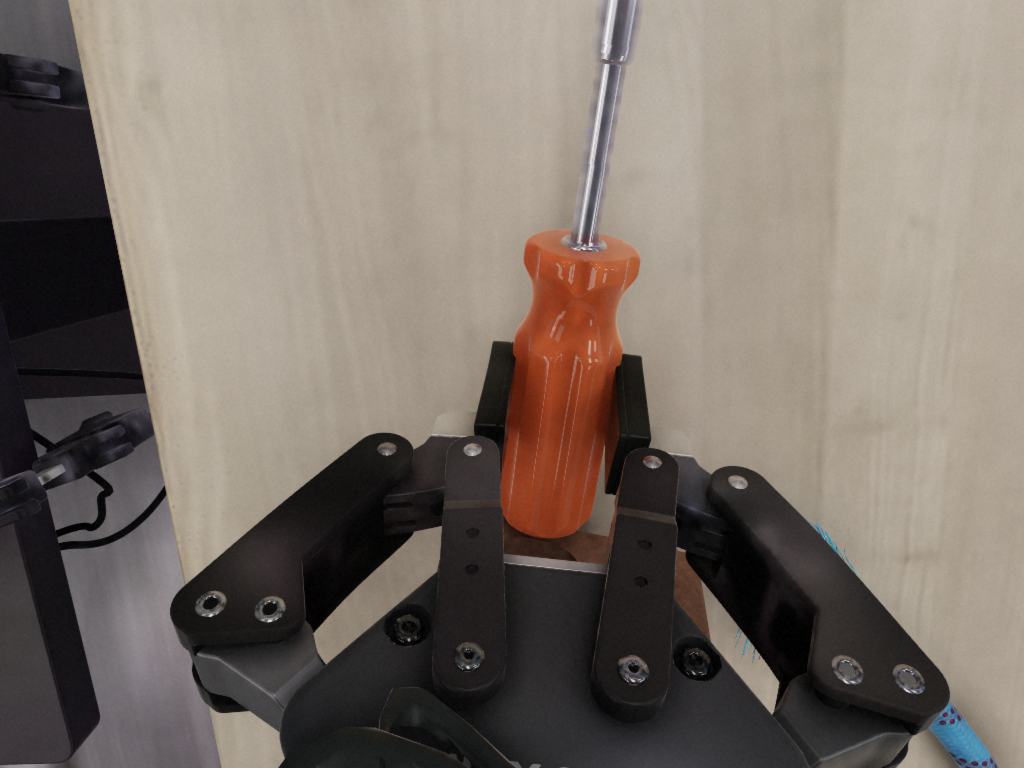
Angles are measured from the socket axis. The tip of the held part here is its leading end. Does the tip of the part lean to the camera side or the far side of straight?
It leans to the camera side, by 6°.
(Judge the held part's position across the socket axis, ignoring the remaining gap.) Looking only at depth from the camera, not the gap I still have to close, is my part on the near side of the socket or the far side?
It's on the far side.
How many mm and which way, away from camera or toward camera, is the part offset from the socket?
23.1 mm away from the camera.
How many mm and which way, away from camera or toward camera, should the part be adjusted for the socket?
23.1 mm toward the camera.
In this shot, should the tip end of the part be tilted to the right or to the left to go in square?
It should be tilted to the left.
